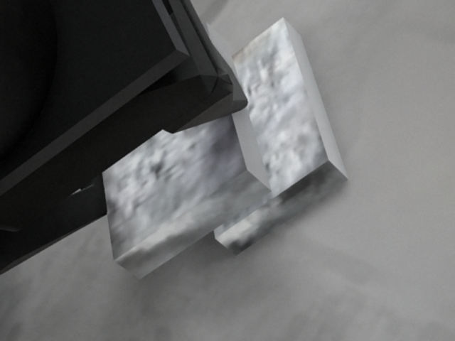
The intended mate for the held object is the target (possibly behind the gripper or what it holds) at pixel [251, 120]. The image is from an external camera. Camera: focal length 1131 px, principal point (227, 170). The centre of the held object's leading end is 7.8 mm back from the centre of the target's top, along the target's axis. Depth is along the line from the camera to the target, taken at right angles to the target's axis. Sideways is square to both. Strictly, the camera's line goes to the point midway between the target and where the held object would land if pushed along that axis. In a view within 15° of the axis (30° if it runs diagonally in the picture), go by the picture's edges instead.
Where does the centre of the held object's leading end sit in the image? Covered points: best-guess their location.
(186, 155)
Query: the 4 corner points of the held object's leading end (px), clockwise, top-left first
(115, 125), (227, 42), (271, 191), (139, 279)
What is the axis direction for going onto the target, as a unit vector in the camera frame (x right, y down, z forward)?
[0.62, 0.56, 0.55]
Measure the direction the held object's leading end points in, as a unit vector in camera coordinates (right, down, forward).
[0.60, 0.51, 0.62]
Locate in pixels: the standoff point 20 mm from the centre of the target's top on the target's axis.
(212, 82)
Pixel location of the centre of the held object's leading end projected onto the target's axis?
(236, 106)
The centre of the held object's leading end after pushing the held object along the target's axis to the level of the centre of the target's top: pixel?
(201, 168)
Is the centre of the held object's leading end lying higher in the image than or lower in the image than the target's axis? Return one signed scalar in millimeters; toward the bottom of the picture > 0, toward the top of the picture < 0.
22
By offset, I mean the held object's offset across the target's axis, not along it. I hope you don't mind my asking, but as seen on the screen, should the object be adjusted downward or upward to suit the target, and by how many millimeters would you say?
Upward, 22 mm
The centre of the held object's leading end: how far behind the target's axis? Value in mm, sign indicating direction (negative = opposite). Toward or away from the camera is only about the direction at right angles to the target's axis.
2
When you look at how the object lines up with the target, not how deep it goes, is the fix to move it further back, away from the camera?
No
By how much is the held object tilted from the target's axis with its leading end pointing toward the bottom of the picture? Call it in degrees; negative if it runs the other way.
-1
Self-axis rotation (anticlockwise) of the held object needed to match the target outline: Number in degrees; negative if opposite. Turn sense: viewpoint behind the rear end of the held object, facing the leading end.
0
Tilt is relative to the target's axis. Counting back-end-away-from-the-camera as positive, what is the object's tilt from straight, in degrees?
-5 degrees
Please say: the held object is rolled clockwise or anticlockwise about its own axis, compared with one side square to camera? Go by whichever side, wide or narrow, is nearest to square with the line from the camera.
Clockwise
